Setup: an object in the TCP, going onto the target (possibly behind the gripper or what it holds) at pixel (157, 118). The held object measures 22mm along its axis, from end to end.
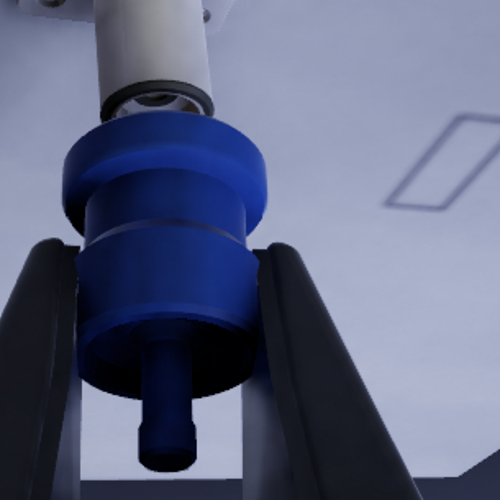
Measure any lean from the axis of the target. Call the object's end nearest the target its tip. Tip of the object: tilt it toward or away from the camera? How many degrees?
Toward, 6°

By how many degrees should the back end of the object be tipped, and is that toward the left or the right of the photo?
4°, toward the right.

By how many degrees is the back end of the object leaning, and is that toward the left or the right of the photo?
4°, toward the left.

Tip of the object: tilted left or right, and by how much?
Right by 4°

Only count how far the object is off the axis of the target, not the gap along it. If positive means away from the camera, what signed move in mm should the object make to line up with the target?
+3.3 mm

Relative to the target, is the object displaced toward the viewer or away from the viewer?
Toward the viewer

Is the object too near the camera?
Yes
